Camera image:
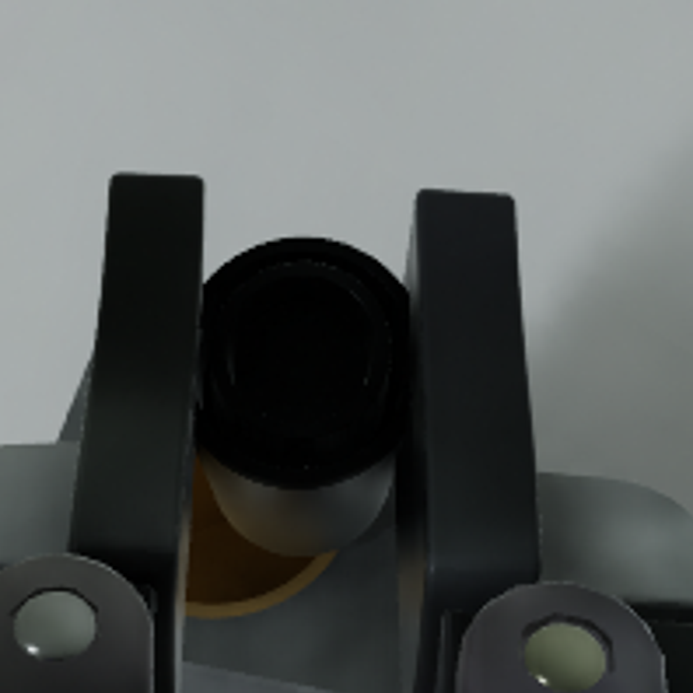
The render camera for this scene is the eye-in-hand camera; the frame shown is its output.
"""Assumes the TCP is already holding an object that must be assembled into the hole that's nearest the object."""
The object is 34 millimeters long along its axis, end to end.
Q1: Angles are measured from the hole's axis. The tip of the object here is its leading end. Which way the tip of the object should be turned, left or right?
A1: It should be turned to the right.

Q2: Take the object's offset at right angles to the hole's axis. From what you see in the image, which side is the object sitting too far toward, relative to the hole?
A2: The right

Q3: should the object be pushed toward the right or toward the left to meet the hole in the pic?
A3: toward the left

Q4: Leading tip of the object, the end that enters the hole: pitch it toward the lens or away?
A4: Toward the lens

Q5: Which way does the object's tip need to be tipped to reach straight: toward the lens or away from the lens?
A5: Toward the lens, by 20.2°.
